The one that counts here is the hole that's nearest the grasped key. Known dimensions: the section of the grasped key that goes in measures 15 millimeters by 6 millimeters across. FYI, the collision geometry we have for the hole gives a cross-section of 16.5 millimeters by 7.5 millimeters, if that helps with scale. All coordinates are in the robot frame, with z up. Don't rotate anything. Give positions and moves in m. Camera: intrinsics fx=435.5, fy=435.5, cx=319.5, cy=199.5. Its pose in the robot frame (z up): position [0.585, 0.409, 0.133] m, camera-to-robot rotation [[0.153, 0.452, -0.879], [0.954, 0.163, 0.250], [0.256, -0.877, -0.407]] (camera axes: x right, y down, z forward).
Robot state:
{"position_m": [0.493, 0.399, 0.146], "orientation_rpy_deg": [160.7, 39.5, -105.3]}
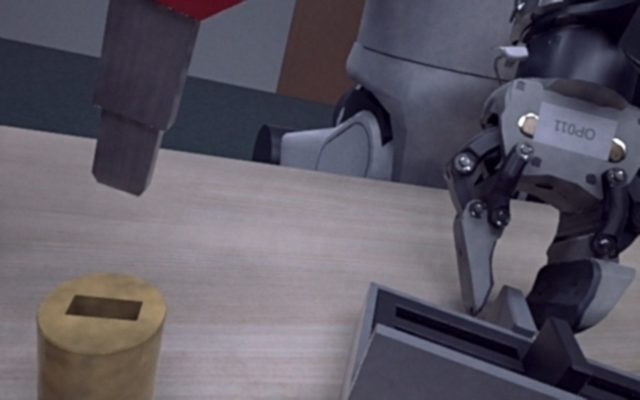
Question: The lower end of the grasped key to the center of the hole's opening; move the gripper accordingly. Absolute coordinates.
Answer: [0.497, 0.399, 0.114]
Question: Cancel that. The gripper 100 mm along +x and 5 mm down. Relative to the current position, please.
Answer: [0.100, 0.000, -0.005]
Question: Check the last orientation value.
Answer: [160.7, 39.5, -105.3]
